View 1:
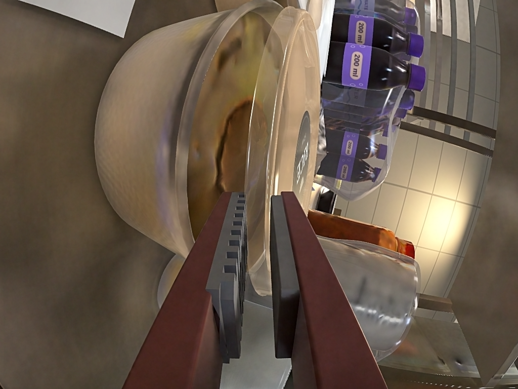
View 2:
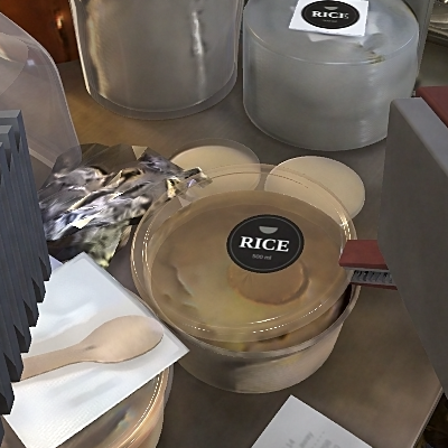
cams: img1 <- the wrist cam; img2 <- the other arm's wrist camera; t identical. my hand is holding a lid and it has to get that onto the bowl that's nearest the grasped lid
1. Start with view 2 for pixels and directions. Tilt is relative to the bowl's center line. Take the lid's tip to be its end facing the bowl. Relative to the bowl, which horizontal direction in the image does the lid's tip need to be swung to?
Left

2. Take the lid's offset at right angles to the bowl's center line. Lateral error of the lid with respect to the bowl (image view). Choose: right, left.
Left

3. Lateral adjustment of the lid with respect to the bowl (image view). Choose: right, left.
Right

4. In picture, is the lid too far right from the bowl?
No

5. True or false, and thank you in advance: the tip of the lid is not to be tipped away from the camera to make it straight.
True

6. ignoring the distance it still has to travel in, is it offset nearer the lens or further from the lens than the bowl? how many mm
further from the lens, 6.1 mm

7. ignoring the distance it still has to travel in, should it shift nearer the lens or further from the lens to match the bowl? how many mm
nearer the lens, 6.1 mm

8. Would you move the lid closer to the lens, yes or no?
Yes
